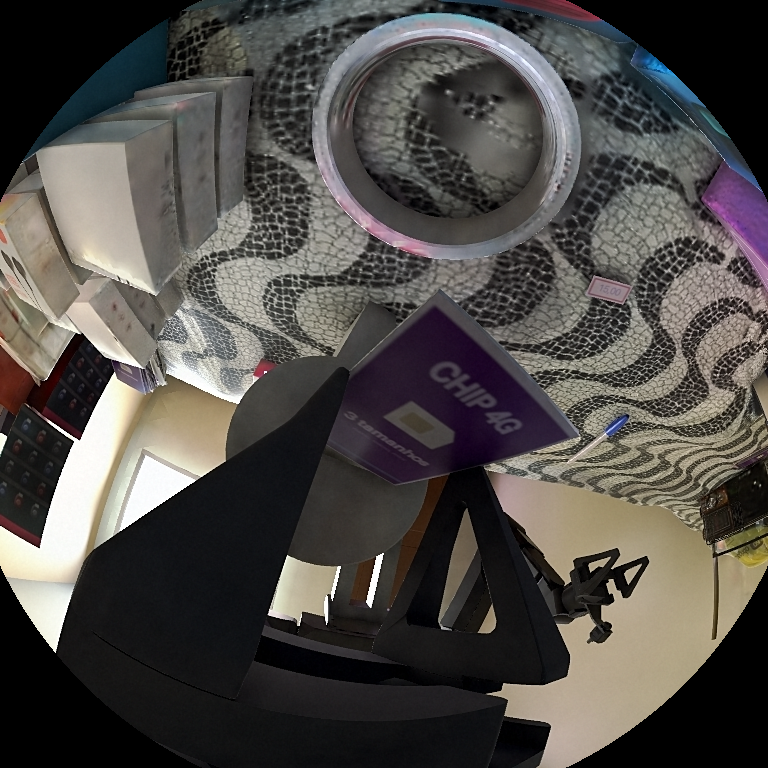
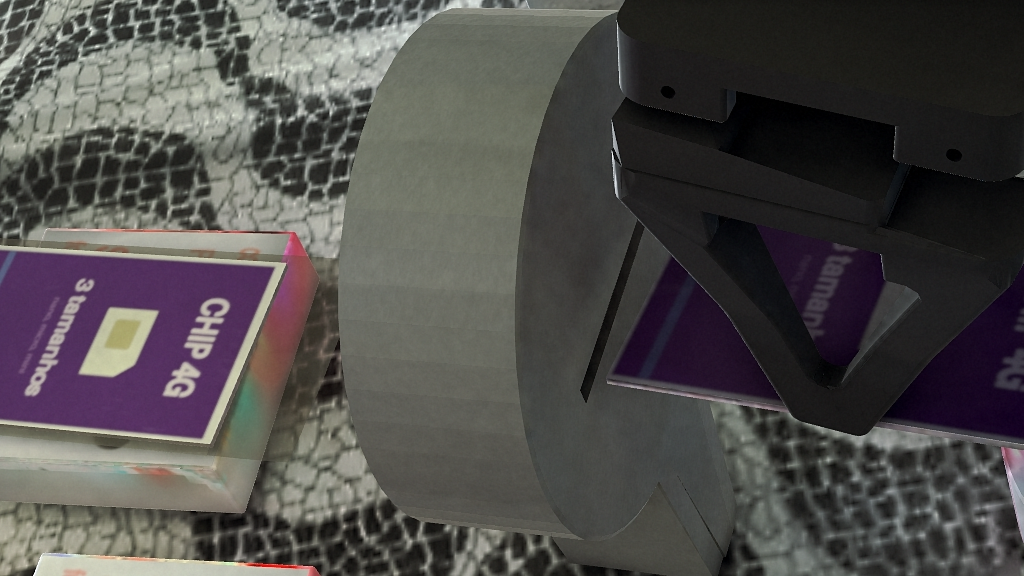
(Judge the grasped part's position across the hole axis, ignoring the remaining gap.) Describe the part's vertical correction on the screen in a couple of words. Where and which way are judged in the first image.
Move it up
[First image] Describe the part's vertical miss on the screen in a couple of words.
Too far down
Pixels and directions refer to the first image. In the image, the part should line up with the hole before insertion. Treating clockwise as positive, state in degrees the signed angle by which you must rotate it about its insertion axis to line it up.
-10°
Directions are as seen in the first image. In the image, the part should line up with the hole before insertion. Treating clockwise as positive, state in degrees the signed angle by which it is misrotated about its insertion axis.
+10°
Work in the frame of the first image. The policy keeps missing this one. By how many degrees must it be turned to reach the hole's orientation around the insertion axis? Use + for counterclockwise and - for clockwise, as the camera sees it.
10°
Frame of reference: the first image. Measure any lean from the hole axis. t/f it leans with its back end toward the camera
false
